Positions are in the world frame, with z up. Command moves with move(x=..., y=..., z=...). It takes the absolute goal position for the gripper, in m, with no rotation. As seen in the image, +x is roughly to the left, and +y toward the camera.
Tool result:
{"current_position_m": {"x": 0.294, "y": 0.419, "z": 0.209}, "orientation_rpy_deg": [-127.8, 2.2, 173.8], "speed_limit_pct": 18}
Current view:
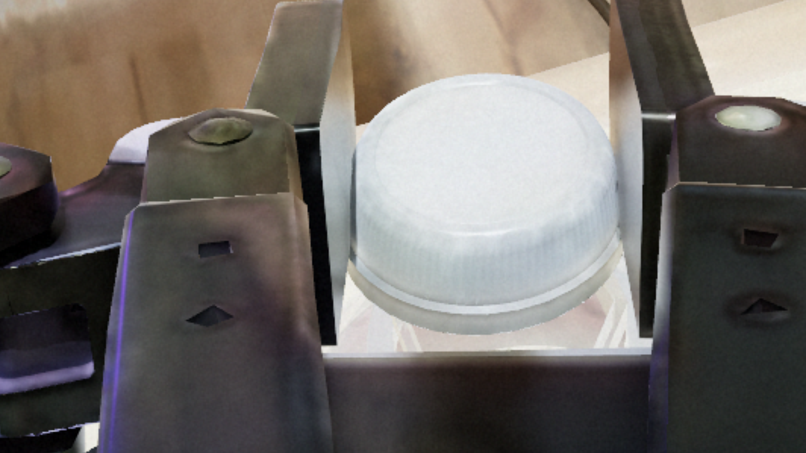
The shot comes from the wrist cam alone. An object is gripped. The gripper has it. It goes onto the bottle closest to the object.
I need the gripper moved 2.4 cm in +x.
move(x=0.318, y=0.419, z=0.209)
